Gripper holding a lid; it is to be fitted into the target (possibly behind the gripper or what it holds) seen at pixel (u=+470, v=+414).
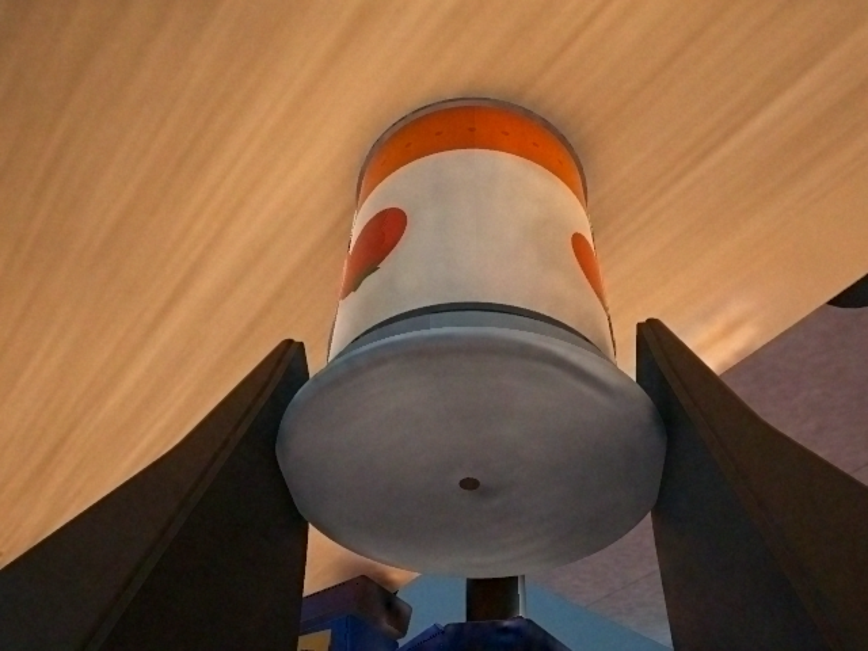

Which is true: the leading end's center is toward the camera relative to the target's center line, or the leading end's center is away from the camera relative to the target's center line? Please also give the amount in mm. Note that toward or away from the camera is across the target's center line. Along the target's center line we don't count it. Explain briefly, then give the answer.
Leading end at [470, 432], target at [470, 414]
Gap along the axis ≈ 13.8 mm
Pushed straight in, it lands at [470, 355]
Its miss has a component of 59.3 px toward the camera
Scale that way ≈ 4.79 px/mm
Offset = 59.3 / 4.79 = 12.4 mm
Answer: 12.4 mm toward

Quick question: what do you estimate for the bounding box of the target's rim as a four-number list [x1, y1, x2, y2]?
[329, 308, 613, 497]

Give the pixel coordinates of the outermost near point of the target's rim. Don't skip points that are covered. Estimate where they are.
[470, 307]

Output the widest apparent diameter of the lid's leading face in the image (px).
333

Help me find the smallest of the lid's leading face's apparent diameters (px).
216

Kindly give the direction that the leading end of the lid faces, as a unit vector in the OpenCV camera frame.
[0.04, -0.68, 0.73]

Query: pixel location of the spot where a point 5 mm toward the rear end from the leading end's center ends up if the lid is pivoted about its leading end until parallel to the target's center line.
[470, 465]
